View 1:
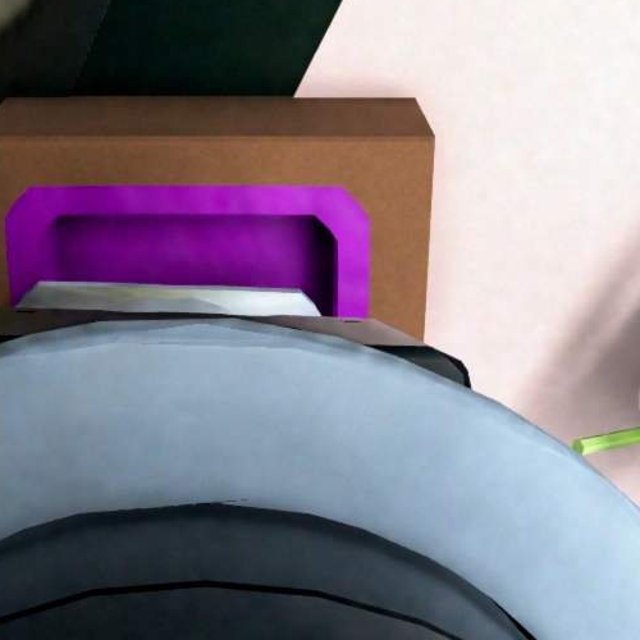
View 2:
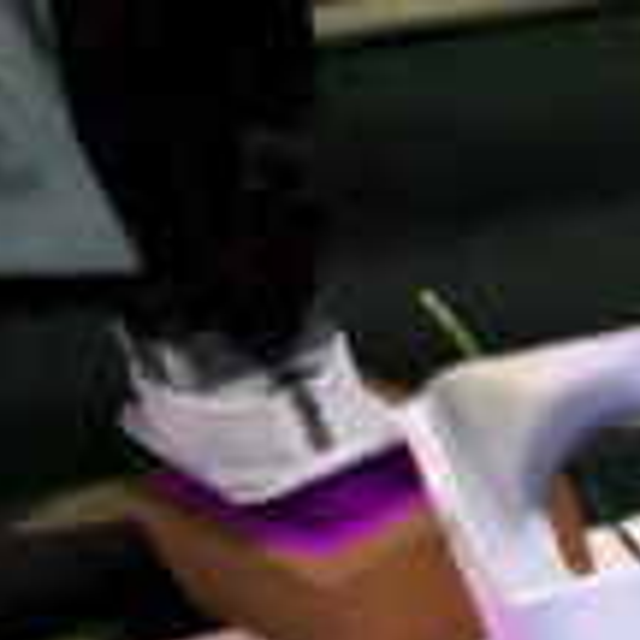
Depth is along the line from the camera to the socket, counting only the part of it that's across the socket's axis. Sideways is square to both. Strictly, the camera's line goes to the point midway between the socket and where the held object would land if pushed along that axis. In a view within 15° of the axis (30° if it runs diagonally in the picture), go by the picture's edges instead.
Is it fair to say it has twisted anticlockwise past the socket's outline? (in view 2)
No

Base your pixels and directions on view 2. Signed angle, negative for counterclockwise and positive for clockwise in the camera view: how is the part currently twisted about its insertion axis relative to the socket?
4°

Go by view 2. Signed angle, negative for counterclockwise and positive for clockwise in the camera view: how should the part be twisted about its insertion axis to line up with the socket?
-4°

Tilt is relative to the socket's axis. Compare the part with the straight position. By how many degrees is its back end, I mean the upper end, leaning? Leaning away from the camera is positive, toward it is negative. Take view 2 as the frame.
-3°

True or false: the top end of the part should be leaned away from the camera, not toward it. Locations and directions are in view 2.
True

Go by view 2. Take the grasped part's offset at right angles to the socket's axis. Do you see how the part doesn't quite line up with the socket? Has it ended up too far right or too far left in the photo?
It's ended up too far left.

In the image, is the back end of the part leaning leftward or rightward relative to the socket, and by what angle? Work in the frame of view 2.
Rightward, 3°

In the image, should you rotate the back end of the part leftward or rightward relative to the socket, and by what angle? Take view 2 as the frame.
Leftward, 3°
